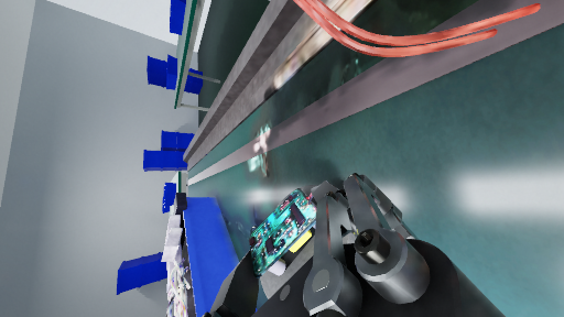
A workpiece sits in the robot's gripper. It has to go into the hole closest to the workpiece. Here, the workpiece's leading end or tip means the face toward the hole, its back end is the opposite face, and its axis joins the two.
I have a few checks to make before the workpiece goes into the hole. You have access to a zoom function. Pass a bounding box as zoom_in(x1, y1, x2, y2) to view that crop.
zoom_in(200, 147, 370, 317)
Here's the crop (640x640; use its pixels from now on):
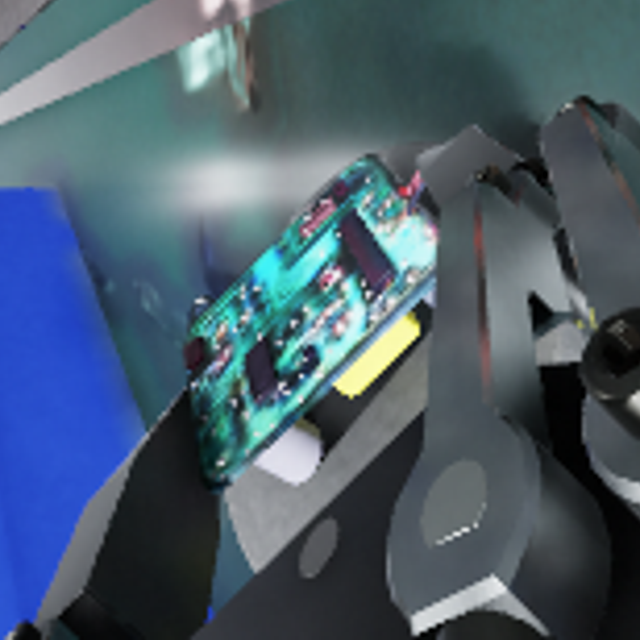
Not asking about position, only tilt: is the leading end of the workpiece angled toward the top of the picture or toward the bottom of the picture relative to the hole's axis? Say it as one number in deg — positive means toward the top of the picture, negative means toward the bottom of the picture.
-8
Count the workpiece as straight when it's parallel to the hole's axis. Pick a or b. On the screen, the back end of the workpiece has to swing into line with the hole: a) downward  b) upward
a
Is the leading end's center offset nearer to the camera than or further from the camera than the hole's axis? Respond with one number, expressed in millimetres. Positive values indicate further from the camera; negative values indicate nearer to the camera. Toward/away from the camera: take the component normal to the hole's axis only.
-11
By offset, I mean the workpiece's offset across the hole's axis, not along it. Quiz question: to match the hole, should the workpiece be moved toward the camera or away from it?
Away from it
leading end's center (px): [365, 347]
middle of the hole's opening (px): [357, 336]
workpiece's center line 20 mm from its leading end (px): [305, 302]
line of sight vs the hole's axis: 48°
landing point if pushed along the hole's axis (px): [387, 357]
